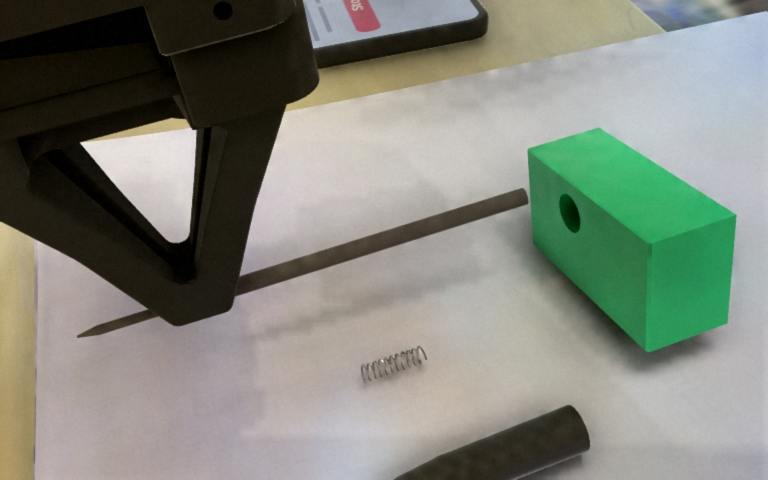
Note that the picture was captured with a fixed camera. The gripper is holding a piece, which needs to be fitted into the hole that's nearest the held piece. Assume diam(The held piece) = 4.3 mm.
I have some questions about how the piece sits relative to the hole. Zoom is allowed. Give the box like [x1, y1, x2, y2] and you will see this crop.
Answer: [400, 110, 610, 320]
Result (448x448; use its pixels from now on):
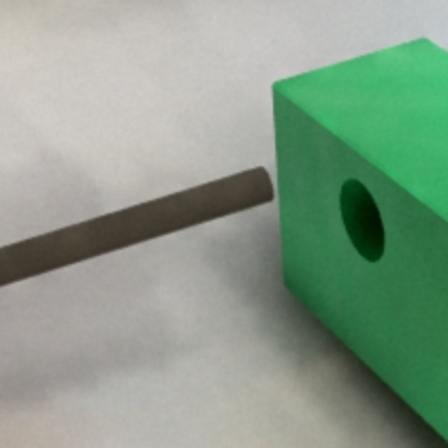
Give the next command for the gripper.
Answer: Tilt the piece's back end 5.7° toward the viewer, pivoting on its leading end. Shift the piece 7.4 mm toward the bottom of the picture. Then slide it straight in.
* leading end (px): (266, 183)
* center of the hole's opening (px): (361, 220)
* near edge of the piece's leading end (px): (271, 181)
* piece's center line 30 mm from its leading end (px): (22, 260)
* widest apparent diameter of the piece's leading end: 37 px
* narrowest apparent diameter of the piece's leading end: 11 px
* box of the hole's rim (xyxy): [339, 178, 385, 262]
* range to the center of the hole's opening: 21.9 cm
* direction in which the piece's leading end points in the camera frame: [0.95, -0.30, 0.12]
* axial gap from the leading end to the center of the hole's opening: 9.4 mm
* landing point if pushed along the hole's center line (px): (338, 161)
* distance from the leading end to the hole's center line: 7.5 mm
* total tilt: 5.7°
